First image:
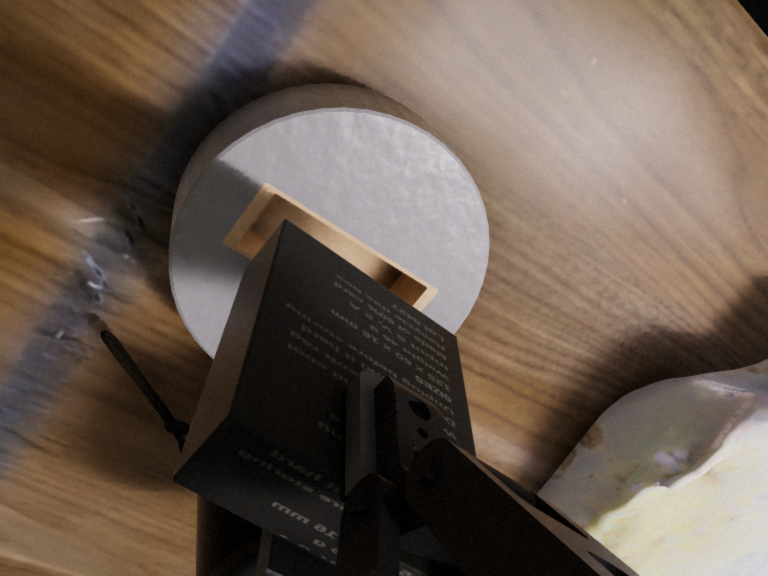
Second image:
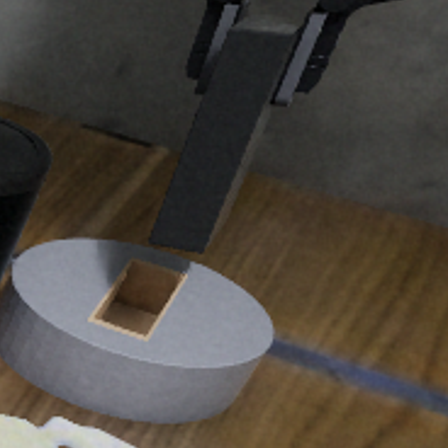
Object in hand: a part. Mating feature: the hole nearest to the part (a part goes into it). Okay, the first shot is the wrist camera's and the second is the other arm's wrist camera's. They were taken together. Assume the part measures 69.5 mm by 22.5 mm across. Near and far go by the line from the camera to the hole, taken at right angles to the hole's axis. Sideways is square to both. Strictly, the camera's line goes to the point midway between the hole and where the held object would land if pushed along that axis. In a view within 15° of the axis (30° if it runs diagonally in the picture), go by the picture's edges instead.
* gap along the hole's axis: 36.2 mm
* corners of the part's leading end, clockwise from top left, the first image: (285, 217), (457, 336), (414, 379), (244, 268)
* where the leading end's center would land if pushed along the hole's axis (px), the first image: (337, 253)
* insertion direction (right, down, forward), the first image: [-0.21, -0.49, 0.85]
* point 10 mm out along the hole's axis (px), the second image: (148, 279)
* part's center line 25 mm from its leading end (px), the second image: (208, 179)
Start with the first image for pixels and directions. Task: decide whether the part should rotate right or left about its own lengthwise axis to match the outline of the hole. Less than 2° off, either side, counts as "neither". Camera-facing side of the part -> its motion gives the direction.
neither
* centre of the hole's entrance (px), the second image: (139, 297)
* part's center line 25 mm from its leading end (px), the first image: (351, 347)
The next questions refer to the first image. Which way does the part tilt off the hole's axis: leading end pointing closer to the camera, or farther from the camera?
farther
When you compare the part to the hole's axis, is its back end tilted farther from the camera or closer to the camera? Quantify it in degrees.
3° closer
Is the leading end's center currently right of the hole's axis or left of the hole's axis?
right
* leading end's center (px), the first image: (354, 303)
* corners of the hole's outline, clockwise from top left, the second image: (132, 261), (183, 277), (146, 336), (93, 317)
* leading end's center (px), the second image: (187, 232)
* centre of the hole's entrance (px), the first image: (336, 267)
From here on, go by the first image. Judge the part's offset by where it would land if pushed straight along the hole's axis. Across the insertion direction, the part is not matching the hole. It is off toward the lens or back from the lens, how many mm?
Toward the lens, 5.6 mm.
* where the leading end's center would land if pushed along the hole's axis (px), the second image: (151, 298)
